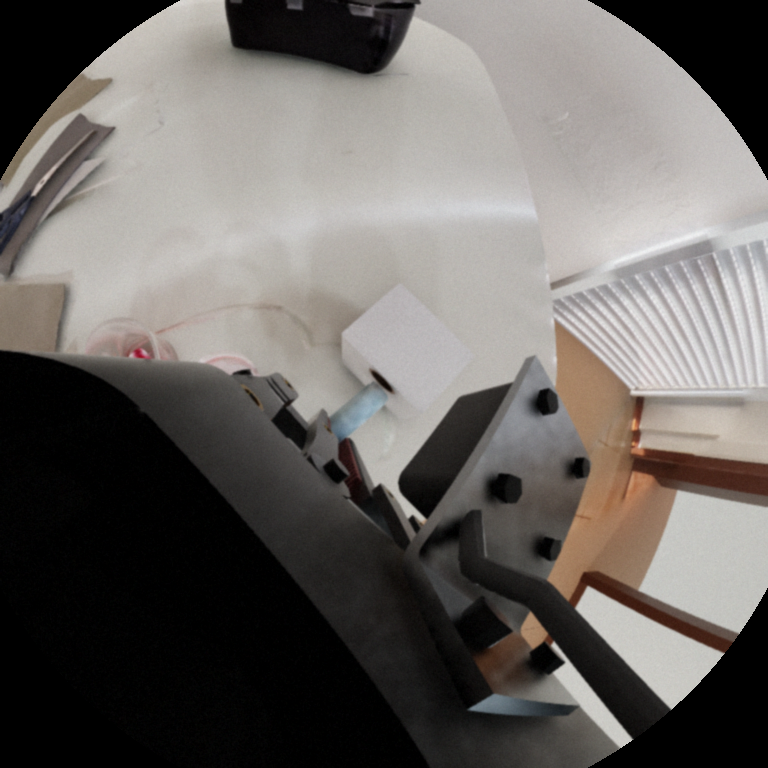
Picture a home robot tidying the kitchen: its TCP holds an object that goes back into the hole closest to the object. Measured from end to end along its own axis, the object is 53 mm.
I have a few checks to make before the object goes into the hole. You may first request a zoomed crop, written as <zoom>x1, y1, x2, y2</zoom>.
<zoom>320, 350, 440, 470</zoom>
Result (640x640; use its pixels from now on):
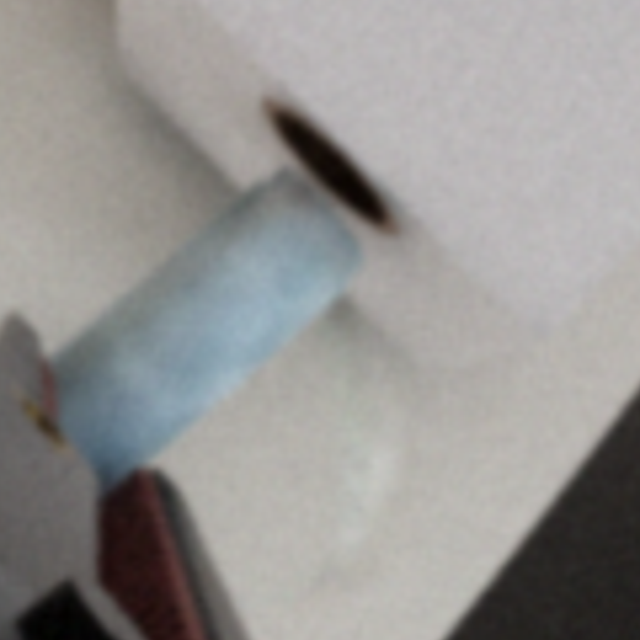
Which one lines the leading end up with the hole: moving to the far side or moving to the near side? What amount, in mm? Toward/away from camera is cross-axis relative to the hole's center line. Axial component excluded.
Unclear from this view: probably between 15 mm to the near side and 3 mm to the near side. A closer look or another angle would help.
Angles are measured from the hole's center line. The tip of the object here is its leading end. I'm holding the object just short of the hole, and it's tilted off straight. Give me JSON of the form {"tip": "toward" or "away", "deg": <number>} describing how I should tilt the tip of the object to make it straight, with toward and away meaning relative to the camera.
{"tip": "away", "deg": 3}
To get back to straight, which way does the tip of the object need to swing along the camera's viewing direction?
Away from the camera
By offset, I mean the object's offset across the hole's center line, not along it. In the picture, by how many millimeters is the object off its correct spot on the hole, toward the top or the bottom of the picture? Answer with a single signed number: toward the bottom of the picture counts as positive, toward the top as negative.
+3 mm
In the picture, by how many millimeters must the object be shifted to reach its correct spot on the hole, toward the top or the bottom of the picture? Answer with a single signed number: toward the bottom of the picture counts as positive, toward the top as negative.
-3 mm
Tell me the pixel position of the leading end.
(328, 210)
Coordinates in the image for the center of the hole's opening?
(329, 167)
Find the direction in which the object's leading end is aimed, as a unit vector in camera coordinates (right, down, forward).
[0.75, -0.65, 0.15]
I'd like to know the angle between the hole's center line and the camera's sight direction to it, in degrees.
78
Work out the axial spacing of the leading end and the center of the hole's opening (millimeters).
2
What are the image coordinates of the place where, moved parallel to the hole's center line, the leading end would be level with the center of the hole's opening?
(344, 195)
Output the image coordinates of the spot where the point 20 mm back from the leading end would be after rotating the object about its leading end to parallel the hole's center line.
(202, 336)
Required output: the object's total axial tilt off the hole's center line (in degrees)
5
